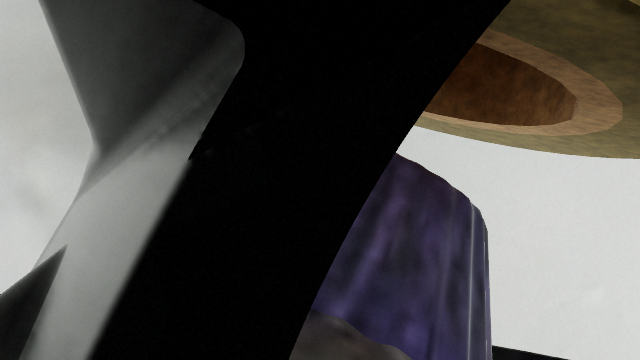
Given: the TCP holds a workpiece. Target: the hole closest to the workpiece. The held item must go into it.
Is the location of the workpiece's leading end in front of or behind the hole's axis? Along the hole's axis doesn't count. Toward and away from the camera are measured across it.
In front

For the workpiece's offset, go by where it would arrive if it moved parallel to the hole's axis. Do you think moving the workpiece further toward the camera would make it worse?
Yes

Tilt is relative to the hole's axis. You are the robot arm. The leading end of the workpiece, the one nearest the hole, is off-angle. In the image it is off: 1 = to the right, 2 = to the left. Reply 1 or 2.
1

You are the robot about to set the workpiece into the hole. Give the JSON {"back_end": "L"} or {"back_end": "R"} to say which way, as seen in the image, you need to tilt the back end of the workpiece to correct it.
{"back_end": "R"}

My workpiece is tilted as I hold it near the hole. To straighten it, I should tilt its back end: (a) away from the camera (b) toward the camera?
a

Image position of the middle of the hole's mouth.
(413, 77)

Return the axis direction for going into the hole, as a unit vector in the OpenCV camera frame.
[0.28, -0.96, 0.03]

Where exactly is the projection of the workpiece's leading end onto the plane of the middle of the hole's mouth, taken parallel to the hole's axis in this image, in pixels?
(412, 72)
